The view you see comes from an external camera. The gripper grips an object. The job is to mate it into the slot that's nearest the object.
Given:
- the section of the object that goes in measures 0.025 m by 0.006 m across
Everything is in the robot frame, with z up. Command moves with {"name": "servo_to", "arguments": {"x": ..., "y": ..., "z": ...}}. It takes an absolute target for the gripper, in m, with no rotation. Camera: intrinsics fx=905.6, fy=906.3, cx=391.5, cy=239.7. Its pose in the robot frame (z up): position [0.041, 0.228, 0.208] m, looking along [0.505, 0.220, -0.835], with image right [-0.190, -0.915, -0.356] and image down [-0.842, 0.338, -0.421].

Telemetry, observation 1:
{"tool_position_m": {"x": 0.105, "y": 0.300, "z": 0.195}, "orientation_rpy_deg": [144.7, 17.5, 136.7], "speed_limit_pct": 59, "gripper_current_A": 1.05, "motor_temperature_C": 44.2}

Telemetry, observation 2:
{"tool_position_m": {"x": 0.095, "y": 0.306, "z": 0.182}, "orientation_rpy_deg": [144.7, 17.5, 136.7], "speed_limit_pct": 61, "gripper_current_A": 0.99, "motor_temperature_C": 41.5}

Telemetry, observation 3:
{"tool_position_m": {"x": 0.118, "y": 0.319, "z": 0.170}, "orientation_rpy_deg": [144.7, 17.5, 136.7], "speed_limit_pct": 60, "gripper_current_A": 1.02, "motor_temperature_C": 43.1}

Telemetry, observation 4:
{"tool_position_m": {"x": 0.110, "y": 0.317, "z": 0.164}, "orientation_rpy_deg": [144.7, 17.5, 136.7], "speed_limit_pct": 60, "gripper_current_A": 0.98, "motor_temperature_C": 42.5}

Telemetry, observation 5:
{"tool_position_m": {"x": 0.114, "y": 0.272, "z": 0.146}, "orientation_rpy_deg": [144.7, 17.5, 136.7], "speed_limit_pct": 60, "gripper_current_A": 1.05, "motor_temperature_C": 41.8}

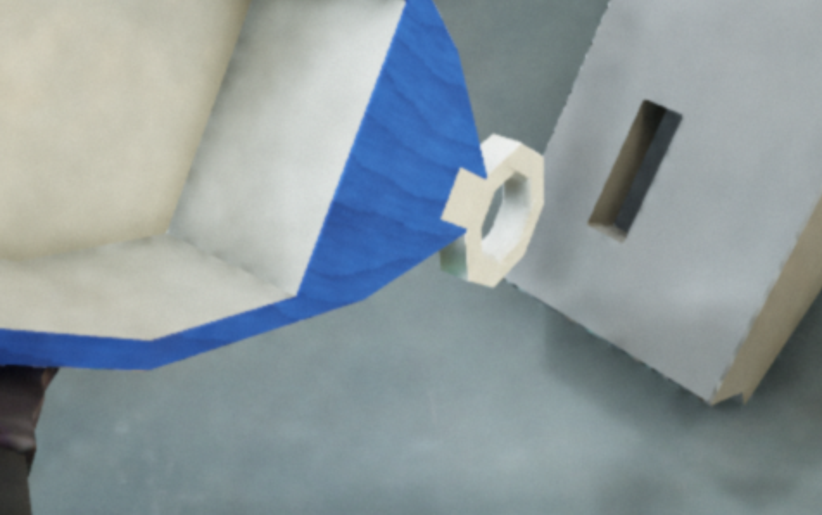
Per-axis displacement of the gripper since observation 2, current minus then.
{"x": 0.019, "y": -0.034, "z": -0.036}
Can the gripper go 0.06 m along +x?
{"name": "servo_to", "arguments": {"x": 0.174, "y": 0.272, "z": 0.146}}
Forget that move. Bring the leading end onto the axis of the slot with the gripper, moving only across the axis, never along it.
{"name": "servo_to", "arguments": {"x": 0.118, "y": 0.259, "z": 0.153}}
